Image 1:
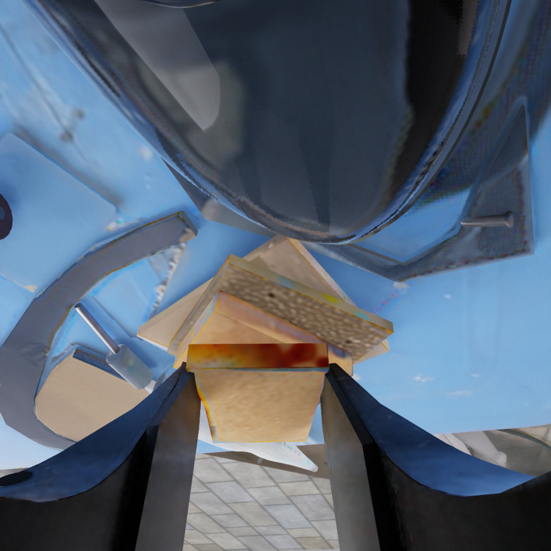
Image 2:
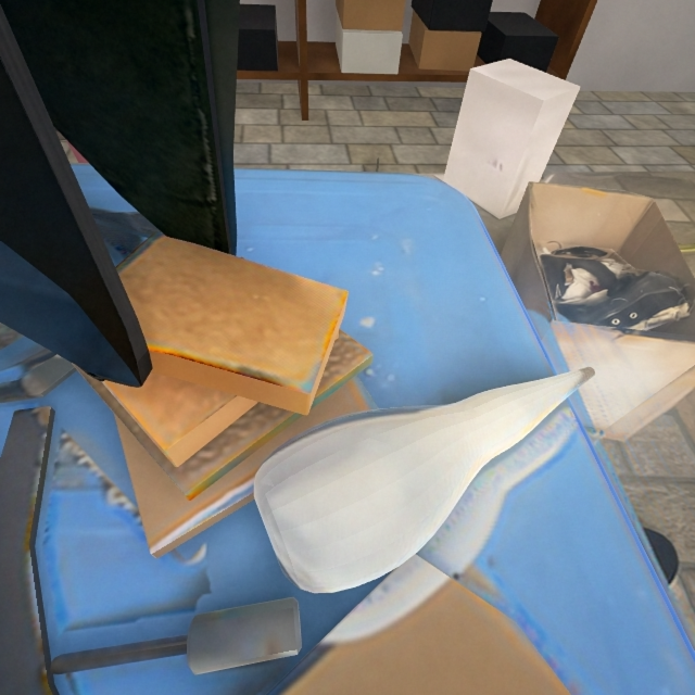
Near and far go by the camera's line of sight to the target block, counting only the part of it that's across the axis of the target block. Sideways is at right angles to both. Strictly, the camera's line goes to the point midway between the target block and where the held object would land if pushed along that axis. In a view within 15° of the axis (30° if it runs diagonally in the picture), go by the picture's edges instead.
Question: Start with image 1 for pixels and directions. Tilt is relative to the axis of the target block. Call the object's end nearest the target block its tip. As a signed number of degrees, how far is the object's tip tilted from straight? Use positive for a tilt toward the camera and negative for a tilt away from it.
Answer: +4°
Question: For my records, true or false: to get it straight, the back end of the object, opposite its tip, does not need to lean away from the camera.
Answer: True
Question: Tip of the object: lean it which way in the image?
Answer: Right
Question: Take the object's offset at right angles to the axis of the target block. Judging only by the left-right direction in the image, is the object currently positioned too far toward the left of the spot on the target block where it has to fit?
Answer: Yes
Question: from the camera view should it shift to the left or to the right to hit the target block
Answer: to the right
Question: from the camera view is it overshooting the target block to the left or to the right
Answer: to the left
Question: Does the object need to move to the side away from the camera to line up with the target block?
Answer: No
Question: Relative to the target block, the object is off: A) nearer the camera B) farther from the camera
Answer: B
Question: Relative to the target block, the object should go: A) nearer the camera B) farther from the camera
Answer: A
